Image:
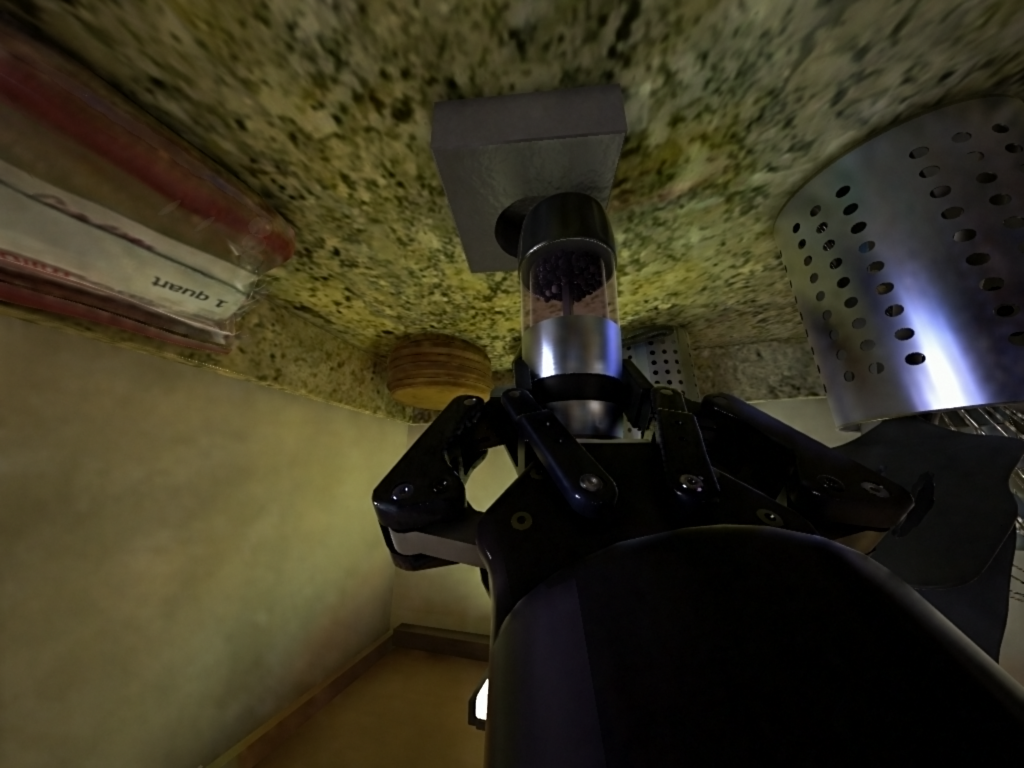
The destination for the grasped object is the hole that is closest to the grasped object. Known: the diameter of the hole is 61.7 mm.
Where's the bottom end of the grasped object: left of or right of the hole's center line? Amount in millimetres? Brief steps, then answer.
Leading end at [563, 227], hole at [536, 232]
Gap along the axis ≈ 17.1 mm
Pushed straight in, it lands at [562, 207]
Its miss has a component of 27.7 px right
Scale that way ≈ 1.44 px/mm
Offset = 27.7 / 1.44 = 19.2 mm
Answer: 19.2 mm right
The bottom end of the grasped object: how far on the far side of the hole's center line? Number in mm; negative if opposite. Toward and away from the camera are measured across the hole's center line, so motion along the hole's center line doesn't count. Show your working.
Leading end at [563, 227], hole at [536, 232]
Gap along the axis ≈ 17.1 mm
Pushed straight in, it lands at [562, 207]
Its miss has a component of 21.7 px towards the camera
Scale that way ≈ 1.14 px/mm
Offset = 21.7 / 1.14 = 19.0 mm
Answer: -19.0
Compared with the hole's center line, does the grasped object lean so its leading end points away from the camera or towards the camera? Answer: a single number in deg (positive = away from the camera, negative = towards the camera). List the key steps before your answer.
Leading end at [563, 227]
50 mm back along its center line: [567, 293]
If it were straight, that would be at [568, 293]
The difference has a component of 0.2 px towards the camera
At about 0.94 px/mm, that's 0.2 / 0.94 = 0.2 mm
Its tail end leans asin(0.2 / 50) = 0° that way
Answer: 0
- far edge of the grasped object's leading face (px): [563, 256]
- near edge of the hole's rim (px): [532, 195]
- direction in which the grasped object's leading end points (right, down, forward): [0.01, -0.96, 0.29]
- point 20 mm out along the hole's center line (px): [536, 254]
